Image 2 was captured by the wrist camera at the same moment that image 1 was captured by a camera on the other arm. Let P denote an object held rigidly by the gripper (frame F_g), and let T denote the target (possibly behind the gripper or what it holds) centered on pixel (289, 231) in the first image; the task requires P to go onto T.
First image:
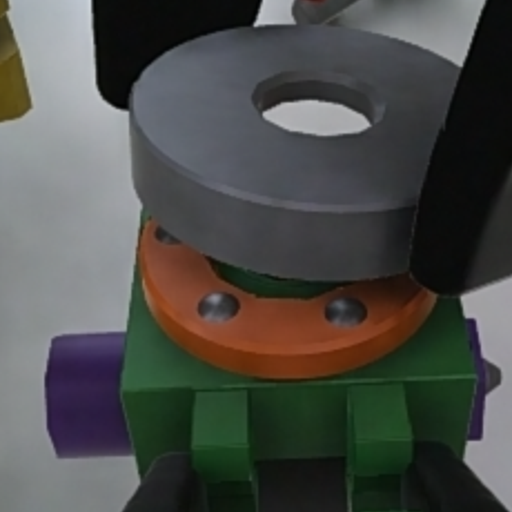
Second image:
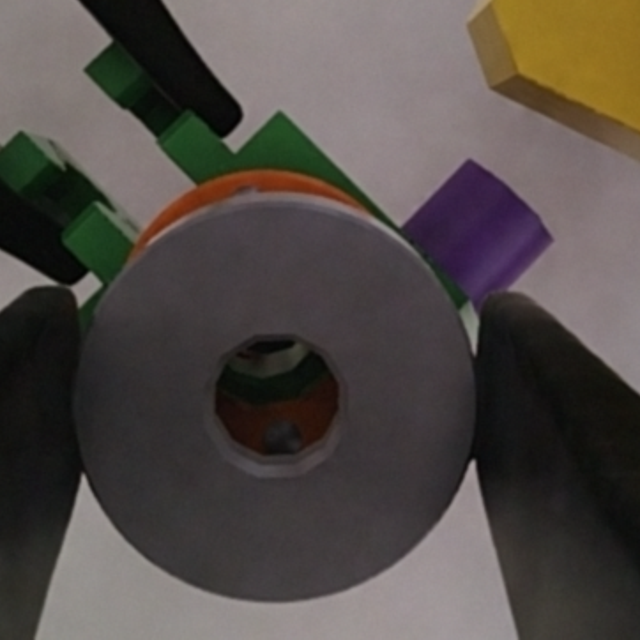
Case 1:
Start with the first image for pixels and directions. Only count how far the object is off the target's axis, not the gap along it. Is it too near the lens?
No
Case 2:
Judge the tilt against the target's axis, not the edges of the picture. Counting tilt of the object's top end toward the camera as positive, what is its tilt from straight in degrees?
-6°
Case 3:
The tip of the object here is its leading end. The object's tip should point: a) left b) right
b
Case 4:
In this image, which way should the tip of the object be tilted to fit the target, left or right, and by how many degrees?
Right, 6 degrees
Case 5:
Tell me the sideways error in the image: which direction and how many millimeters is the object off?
Right, 3.2 mm
